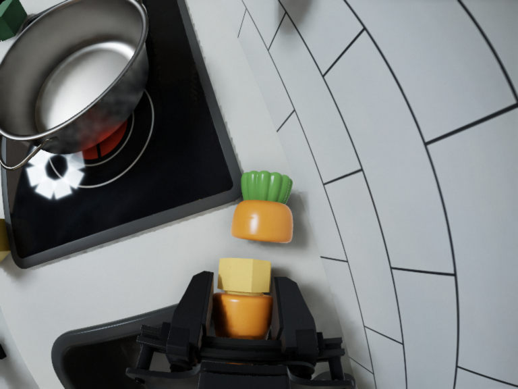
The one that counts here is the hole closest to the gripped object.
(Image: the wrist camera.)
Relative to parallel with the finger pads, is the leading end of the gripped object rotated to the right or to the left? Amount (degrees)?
0°
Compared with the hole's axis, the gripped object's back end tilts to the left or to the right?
right
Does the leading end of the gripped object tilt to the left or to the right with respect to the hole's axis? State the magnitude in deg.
2° left
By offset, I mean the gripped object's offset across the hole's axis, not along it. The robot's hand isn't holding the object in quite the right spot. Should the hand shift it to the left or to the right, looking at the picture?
It should shift it to the right.
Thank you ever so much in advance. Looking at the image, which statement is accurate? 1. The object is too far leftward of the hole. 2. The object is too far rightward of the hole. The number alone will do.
1
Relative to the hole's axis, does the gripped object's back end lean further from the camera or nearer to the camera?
nearer
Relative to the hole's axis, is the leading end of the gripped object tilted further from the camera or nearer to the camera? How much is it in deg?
12° further
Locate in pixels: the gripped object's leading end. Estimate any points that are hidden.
(246, 261)
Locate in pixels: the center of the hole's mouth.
(260, 240)
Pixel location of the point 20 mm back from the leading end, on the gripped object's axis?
(243, 294)
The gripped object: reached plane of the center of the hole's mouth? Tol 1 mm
no
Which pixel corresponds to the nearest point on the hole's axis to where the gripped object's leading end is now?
(258, 262)
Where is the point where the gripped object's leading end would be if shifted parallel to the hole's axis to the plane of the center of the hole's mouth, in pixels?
(248, 238)
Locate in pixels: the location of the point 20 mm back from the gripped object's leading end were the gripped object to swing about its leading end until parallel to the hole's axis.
(242, 293)
